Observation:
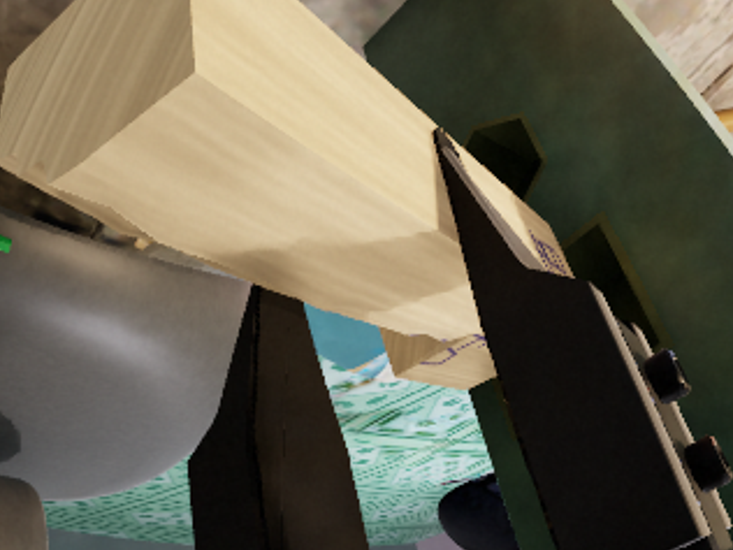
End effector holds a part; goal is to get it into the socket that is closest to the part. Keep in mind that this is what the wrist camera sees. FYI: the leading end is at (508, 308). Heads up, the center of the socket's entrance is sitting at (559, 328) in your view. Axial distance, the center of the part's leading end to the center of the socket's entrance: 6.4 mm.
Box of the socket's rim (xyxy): [476, 223, 660, 429]
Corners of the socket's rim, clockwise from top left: (476, 313), (598, 223), (660, 343), (517, 429)
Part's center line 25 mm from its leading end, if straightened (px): (422, 284)
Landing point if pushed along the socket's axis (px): (526, 312)
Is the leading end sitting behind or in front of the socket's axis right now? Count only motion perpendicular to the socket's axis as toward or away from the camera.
Behind
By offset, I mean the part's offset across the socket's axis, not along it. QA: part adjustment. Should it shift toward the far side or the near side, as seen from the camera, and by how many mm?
Near side, 9 mm
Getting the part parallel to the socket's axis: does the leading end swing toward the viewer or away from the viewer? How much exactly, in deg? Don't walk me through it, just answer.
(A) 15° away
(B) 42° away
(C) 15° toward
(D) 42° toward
C
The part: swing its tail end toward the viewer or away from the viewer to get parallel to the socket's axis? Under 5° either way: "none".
Away
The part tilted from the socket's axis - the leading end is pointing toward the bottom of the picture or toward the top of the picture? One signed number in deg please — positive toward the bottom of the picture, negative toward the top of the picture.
+4
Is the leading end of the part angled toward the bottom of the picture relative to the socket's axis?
Yes
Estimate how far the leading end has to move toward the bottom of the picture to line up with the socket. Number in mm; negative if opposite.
+2
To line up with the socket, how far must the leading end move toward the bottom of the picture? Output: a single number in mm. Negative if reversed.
+2
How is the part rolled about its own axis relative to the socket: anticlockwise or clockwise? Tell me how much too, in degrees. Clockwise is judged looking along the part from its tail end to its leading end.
Clockwise, 1°
